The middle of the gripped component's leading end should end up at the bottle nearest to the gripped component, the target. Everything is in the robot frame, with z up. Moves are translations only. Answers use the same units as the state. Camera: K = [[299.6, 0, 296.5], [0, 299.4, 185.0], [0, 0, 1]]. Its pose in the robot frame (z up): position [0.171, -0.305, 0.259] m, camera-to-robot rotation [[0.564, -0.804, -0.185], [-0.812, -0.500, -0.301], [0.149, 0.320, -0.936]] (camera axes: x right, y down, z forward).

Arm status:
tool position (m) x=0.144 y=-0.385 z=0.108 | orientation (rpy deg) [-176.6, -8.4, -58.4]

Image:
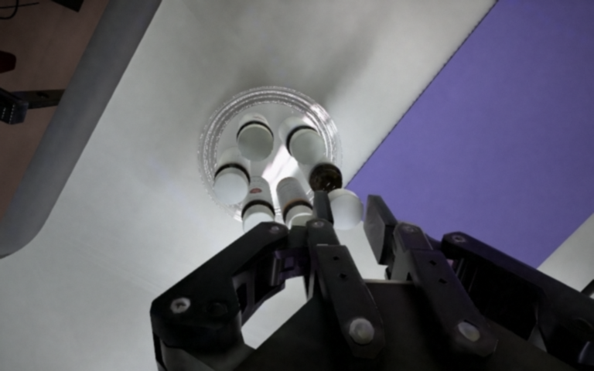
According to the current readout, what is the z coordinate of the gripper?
0.108
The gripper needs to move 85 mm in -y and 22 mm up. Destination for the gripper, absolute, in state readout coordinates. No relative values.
x=0.144 y=-0.470 z=0.130
